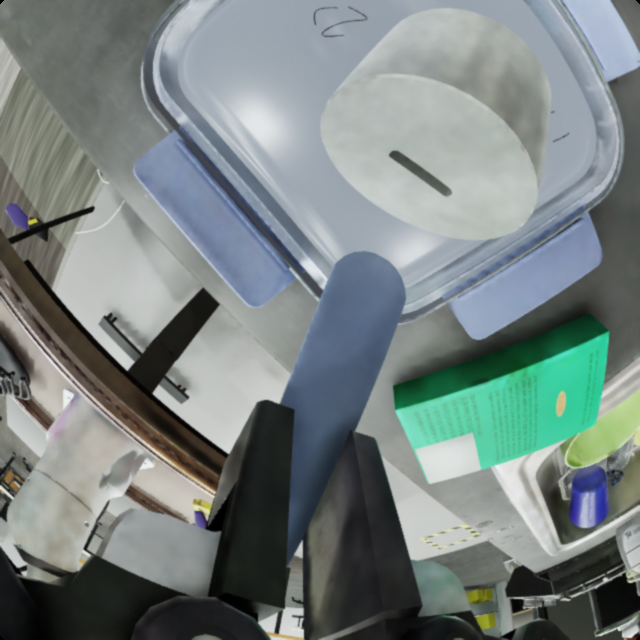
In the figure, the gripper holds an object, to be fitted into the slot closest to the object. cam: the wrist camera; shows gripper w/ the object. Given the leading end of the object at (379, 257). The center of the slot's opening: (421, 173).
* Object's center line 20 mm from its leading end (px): (348, 340)
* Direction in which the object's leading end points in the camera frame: [0.37, -0.90, 0.23]
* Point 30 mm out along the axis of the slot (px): (369, 277)

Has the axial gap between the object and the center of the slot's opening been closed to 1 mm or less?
No
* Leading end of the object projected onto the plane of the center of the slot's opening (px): (419, 178)

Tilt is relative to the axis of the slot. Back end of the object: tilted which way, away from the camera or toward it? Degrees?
Toward the camera, 9°

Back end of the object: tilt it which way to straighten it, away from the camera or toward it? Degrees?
Away from the camera, 9°

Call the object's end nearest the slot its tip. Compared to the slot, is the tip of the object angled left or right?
Left.

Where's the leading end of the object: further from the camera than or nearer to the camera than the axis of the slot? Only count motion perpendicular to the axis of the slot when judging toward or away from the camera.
Further

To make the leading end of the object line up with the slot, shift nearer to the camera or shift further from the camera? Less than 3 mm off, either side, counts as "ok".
ok
